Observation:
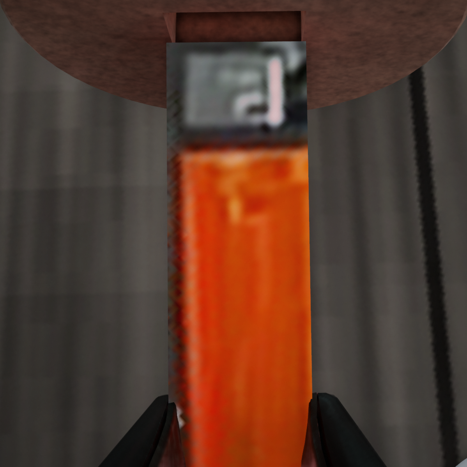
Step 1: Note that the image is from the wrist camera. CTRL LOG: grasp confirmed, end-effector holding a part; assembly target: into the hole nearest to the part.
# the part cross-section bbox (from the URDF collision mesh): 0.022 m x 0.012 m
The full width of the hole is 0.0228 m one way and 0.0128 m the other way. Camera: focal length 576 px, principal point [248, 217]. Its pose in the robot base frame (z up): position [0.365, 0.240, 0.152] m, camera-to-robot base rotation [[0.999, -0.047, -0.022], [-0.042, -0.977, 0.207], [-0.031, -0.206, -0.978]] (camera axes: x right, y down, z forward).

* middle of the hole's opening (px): [236, 32]
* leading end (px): [236, 54]
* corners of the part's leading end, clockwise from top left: [166, 42], [306, 41], [298, 64], [175, 66]
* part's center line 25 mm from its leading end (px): [238, 203]
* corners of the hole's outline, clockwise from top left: [162, 12], [306, 10], [301, 50], [175, 52]
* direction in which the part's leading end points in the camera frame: [-0.01, -1.00, 0.05]
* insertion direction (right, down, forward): [0.00, -0.98, 0.21]
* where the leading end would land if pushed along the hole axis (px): [236, 32]
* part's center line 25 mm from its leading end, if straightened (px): [235, 199]

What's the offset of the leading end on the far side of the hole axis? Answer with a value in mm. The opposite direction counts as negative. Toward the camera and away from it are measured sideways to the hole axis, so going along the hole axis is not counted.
-0.1

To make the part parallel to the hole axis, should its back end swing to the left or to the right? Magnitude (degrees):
1 degree left

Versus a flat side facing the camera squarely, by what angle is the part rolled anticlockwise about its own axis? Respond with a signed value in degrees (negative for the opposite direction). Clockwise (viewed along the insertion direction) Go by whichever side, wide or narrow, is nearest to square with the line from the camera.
1

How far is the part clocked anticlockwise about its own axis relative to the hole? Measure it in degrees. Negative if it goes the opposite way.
-2

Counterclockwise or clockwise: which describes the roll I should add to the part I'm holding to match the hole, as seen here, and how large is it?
Counterclockwise, 2°.

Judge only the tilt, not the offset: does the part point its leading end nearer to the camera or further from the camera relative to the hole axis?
nearer

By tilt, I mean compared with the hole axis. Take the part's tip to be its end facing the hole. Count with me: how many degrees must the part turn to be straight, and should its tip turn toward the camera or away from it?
9 degrees, away from the camera.

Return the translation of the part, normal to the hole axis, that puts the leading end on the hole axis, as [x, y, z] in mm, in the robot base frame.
[-0.1, 0.0, -0.1]

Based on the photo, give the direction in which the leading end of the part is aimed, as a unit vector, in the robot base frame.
[0.03, 0.99, 0.16]

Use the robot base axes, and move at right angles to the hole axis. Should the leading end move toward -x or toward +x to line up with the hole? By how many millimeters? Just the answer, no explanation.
0.1 mm -x
